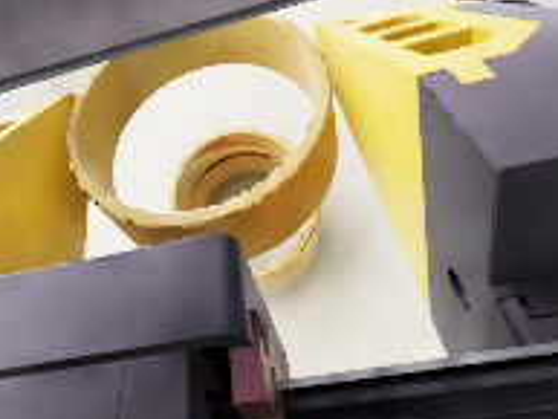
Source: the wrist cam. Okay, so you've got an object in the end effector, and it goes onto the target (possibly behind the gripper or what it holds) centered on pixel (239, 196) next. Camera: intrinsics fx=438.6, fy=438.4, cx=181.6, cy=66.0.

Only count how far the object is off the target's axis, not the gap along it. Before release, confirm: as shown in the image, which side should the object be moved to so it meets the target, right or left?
Left
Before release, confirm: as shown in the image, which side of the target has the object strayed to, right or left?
Right
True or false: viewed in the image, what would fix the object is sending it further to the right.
False
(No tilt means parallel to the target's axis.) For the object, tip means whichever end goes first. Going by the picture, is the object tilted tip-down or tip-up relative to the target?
tip-down
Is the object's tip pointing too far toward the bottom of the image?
Yes
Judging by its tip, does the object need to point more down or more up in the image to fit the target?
up
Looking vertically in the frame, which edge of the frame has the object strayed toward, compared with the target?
The bottom edge
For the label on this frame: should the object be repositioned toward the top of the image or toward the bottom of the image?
Top
